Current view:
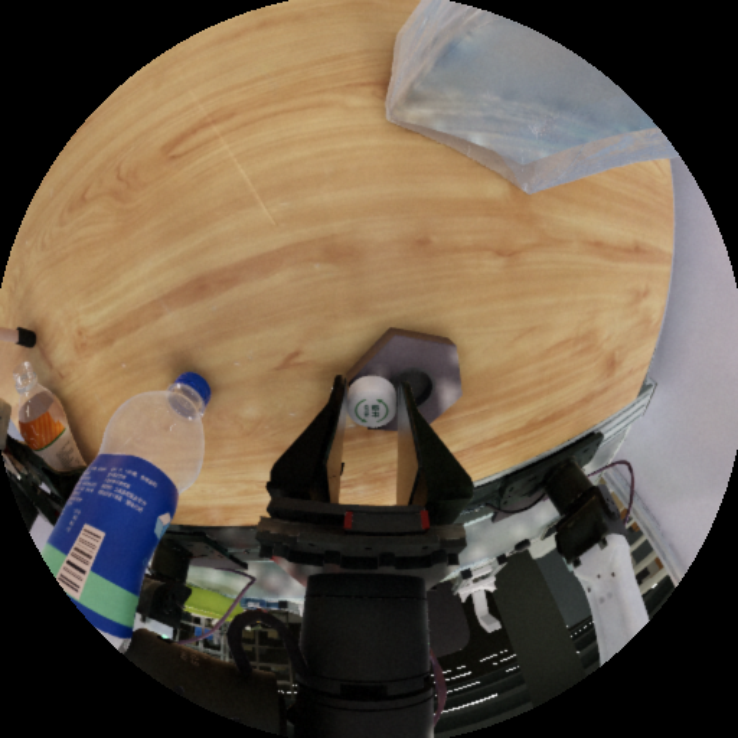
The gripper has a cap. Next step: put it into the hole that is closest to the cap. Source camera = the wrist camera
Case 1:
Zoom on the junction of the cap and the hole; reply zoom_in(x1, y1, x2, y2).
zoom_in(210, 300, 440, 530)
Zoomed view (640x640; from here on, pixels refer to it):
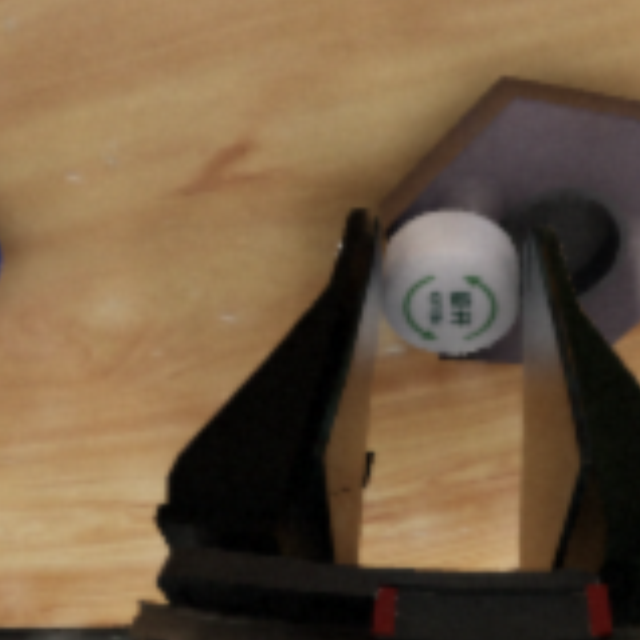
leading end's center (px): [450, 264]
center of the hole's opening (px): [558, 252]
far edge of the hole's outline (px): [573, 298]
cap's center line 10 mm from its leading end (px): [450, 293]
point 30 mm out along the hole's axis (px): [597, 332]
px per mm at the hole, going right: 4.1
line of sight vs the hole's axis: 39°
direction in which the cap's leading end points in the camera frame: [0.02, -0.54, 0.84]
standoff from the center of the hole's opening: 4.0 mm
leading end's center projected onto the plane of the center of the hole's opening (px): [448, 255]

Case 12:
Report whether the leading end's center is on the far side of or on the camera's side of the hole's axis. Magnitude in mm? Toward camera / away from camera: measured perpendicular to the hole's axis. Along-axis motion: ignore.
11.2 mm to the camera's side

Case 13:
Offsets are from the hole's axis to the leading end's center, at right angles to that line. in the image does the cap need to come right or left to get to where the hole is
right

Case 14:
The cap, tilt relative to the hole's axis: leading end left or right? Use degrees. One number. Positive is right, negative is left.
10

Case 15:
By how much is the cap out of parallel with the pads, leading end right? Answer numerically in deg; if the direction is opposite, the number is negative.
0
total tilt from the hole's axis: 10°
